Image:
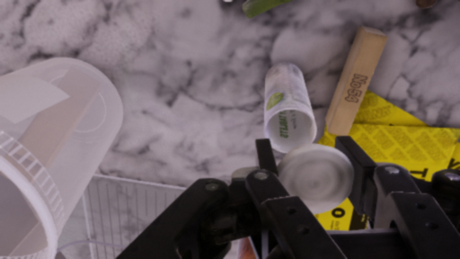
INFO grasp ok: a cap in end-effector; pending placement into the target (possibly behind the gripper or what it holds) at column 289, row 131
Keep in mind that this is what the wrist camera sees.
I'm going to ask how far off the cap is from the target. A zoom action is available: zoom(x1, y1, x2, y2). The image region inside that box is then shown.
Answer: zoom(220, 60, 400, 240)
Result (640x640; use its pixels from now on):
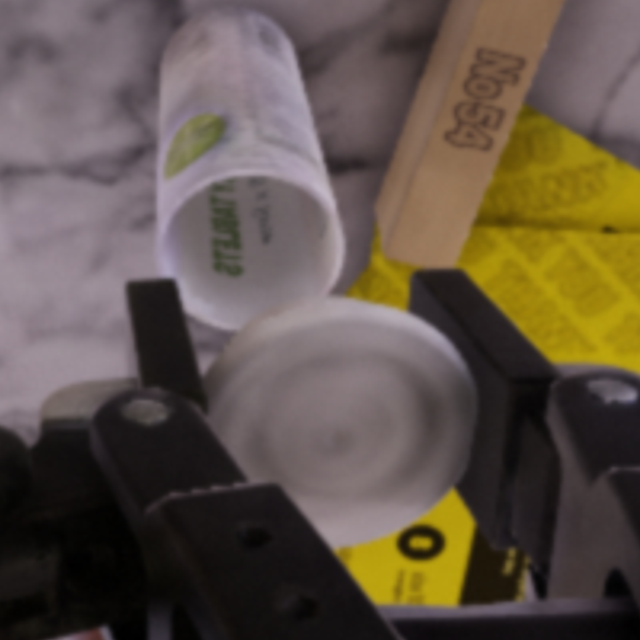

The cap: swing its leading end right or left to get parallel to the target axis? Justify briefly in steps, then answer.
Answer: Leading end at (315, 389)
10 mm back along its center line: (333, 435)
If it were straight, that would be at (323, 437)
The difference has a component of 9.7 px right
At about 8.5 px/mm, that's 9.7 / 8.5 = 1.1 mm
Its rear end leans asin(1.1 / 10) = 6° that way, so its leading end points left
=> right

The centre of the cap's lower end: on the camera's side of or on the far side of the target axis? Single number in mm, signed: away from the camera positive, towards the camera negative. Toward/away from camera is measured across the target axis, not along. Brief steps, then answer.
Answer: Leading end at (315, 389), target at (248, 253)
Gap along the axis ≈ 41.4 mm
Pushed straight in, it lands at (288, 234)
Its miss has a component of 13.0 px towards the camera
Scale that way ≈ 5.5 px/mm
Offset = 13.0 / 5.5 = 2.4 mm
=> -2.4

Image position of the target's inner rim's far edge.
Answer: (259, 326)

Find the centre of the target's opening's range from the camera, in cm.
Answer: 19.4 cm

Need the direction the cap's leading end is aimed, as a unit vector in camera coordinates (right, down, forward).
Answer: [-0.01, -0.45, 0.89]

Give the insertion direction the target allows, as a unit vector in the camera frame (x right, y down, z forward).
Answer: [0.10, -0.49, 0.87]

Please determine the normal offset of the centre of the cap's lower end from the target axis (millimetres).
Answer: 7.0
